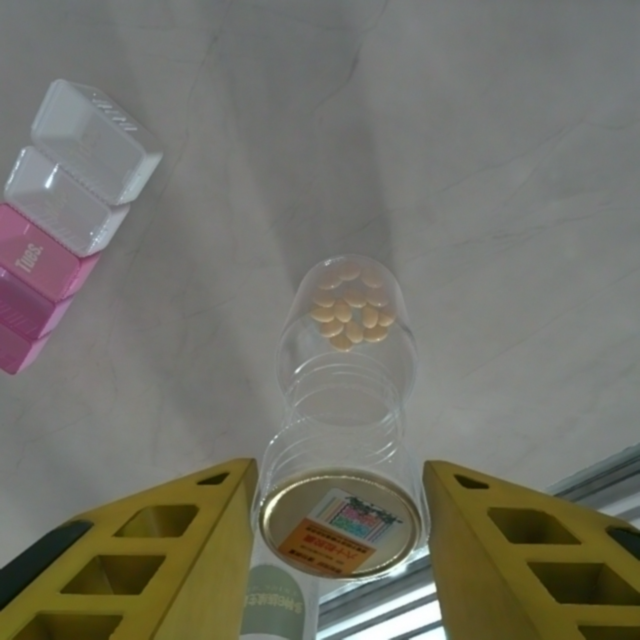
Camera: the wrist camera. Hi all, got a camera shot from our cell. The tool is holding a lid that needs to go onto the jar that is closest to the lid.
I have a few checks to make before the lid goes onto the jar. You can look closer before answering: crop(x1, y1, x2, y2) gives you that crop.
crop(190, 340, 440, 590)
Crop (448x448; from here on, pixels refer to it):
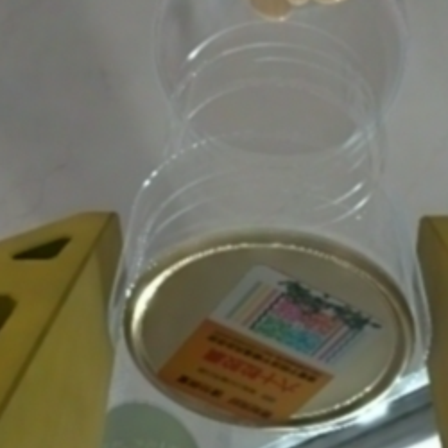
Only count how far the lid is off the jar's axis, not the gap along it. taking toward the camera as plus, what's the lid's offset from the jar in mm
-3.6 mm
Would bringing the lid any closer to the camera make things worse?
No
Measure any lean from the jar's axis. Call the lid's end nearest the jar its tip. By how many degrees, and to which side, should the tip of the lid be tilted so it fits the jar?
2° to the right
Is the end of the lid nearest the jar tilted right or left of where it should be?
left
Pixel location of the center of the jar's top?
(272, 166)
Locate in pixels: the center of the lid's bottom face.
(268, 241)
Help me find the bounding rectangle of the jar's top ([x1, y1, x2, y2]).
[162, 75, 383, 247]
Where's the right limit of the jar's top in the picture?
(384, 175)
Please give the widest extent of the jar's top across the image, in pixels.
221 px
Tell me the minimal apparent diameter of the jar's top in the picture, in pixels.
171 px
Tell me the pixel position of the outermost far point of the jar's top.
(267, 247)
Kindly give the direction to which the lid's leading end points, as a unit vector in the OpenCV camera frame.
[0.06, -0.43, 0.90]
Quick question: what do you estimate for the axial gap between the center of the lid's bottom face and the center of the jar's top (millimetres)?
10.9 mm
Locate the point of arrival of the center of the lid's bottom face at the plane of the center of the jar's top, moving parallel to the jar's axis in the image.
(271, 185)
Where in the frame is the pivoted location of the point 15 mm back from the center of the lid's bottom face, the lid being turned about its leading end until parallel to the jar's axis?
(263, 340)
